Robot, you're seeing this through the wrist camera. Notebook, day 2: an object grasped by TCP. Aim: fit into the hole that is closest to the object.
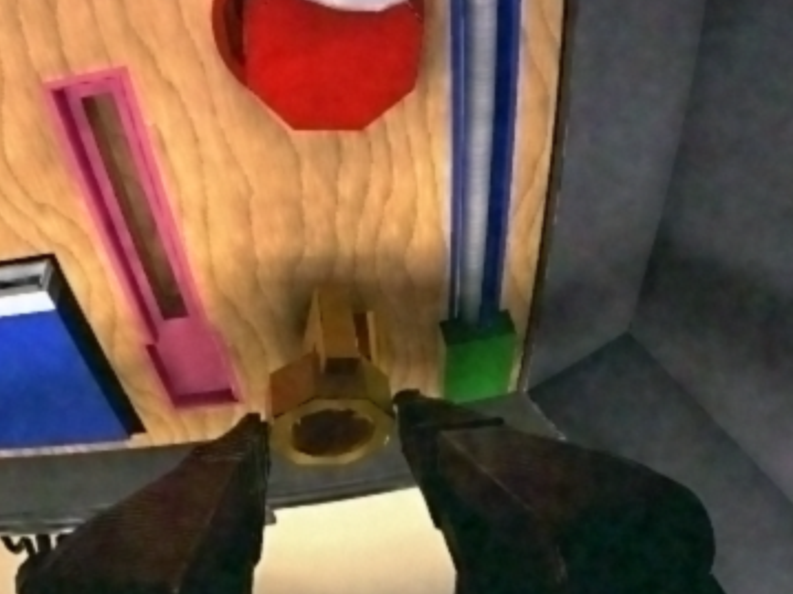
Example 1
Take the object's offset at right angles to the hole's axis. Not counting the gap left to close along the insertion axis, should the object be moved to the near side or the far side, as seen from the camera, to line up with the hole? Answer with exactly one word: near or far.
far
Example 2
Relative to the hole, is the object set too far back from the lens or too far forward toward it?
Too far forward toward the lens, 15.4 mm.
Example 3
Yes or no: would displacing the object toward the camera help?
No
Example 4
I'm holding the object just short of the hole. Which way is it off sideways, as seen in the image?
Left.
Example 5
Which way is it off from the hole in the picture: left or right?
Left
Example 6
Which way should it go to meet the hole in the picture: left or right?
Right
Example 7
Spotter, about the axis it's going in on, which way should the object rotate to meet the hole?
Counterclockwise
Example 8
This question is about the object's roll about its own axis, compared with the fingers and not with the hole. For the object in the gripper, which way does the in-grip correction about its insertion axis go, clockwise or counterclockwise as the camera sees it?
counterclockwise
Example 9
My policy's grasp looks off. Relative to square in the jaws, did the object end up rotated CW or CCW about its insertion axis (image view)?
CW
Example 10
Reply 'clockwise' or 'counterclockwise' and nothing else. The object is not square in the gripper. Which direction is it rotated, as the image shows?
clockwise
